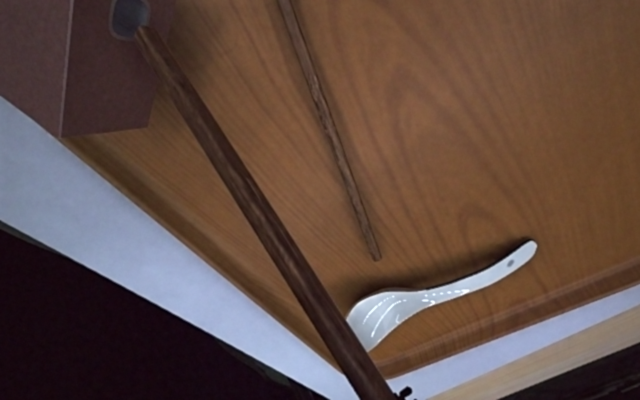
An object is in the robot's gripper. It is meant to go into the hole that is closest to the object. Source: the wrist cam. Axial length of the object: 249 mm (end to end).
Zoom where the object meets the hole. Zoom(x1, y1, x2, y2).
zoom(60, 0, 270, 210)
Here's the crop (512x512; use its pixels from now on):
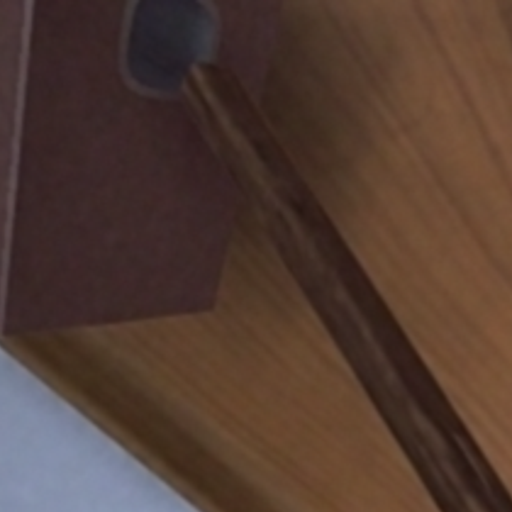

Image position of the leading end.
(207, 83)

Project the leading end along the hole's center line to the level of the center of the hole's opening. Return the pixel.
(138, 39)

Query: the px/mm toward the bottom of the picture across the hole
8.3

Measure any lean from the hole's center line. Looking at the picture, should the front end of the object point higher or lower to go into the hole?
lower

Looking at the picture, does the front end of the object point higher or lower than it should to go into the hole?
higher

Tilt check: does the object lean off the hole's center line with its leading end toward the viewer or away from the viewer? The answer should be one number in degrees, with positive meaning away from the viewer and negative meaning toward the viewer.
8

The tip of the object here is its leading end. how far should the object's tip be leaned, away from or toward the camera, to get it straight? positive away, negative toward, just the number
-8°

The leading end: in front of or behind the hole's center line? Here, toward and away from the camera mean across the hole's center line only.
In front

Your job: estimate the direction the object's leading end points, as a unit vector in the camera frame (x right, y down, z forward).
[-0.56, -0.80, 0.22]

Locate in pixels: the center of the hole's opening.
(171, 44)

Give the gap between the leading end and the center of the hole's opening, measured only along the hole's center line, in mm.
11.0

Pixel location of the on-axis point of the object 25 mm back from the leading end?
(308, 241)
